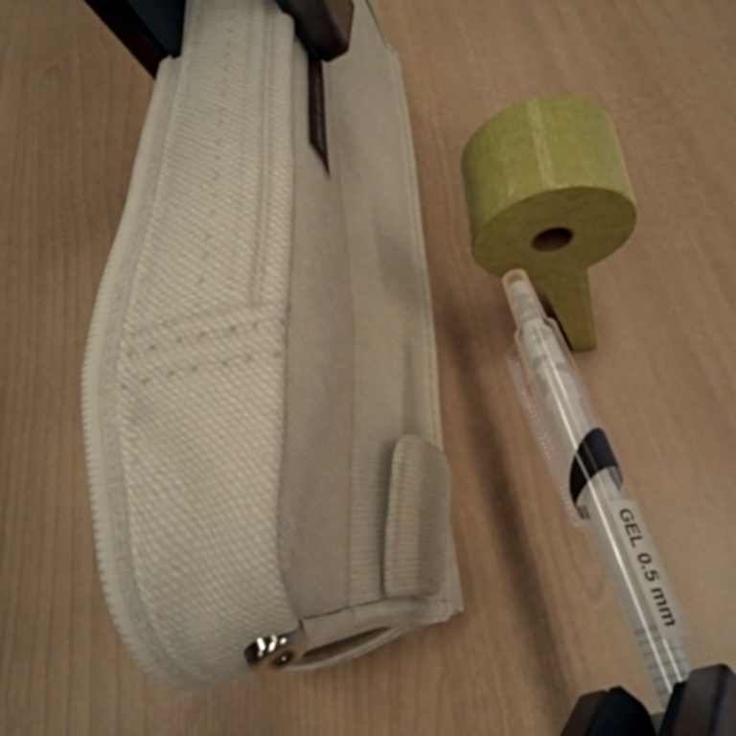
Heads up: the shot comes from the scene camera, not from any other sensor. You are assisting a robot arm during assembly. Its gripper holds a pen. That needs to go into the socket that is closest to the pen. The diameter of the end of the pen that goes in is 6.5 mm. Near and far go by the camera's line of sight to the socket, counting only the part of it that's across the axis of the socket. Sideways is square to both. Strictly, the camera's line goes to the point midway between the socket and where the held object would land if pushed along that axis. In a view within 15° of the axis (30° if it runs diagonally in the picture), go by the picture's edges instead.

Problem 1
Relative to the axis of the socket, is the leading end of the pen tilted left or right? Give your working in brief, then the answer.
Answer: Leading end at (513, 276)
50 mm back along its center line: (593, 474)
If it were straight, that would be at (550, 492)
The difference has a component of 45.2 px right
At about 5.45 px/mm, that's 45.2 / 5.45 = 8.3 mm
Its back end leans asin(8.3 / 50) = 10° that way, so its leading end points left
Answer: left

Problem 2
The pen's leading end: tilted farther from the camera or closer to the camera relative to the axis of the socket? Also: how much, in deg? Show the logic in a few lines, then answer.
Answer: If it were straight, the pen would be seen about 60° from end-on
It's seen about 52° from end-on
Its back end leans 60 - 52 = 8° closer to the camera, so its leading end points farther from the camera
Answer: farther, 8°

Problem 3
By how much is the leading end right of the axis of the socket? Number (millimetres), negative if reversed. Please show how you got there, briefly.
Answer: Leading end at (513, 276), socket at (552, 239)
Gap along the axis ≈ 9.0 mm
Pushed straight in, it lands at (508, 244)
Its miss has a component of 44.5 px left
Scale that way ≈ 4.41 px/mm
Offset = 44.5 / 4.41 = 10.1 mm
Answer: -10.1
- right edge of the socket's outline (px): (572, 234)
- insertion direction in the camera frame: [-0.05, -0.92, 0.39]
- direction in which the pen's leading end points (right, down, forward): [-0.16, -0.82, 0.55]
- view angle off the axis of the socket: 57°
